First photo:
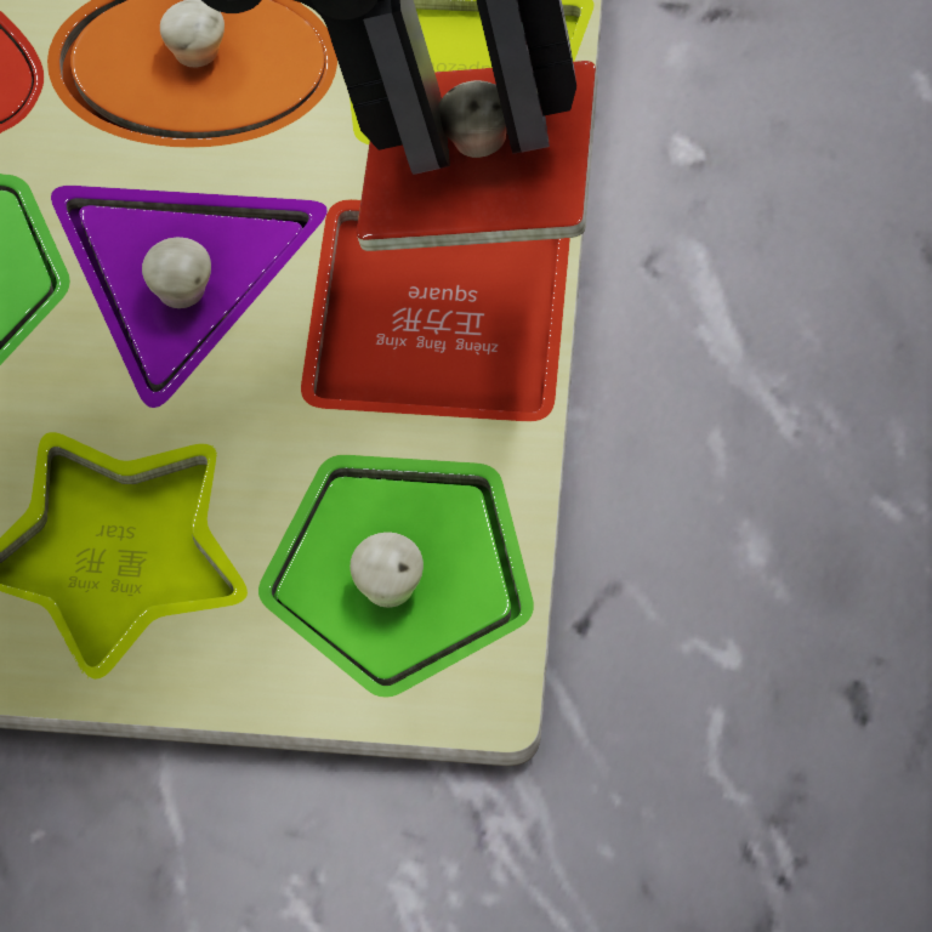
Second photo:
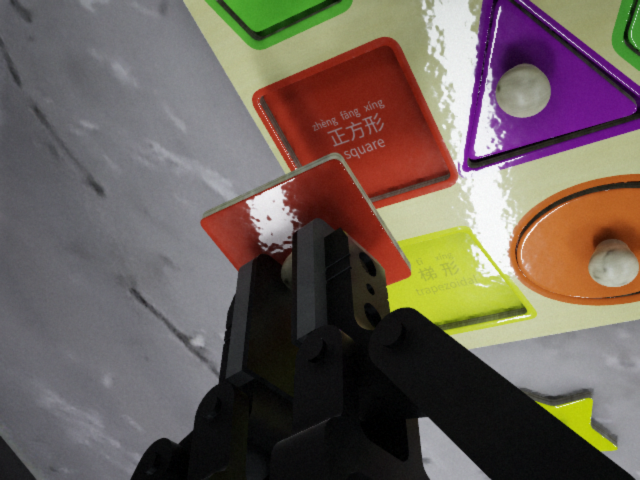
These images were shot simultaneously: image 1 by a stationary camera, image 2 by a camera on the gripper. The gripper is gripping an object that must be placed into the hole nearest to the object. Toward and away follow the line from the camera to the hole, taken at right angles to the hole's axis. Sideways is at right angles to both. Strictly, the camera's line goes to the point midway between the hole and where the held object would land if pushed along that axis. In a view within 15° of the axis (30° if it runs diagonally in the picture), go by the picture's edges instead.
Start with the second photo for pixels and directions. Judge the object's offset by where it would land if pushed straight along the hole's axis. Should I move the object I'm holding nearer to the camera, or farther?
I should move it nearer.

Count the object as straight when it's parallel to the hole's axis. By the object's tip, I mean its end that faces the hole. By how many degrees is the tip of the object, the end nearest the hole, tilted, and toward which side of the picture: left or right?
12° to the left

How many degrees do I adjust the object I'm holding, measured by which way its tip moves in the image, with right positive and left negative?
12°
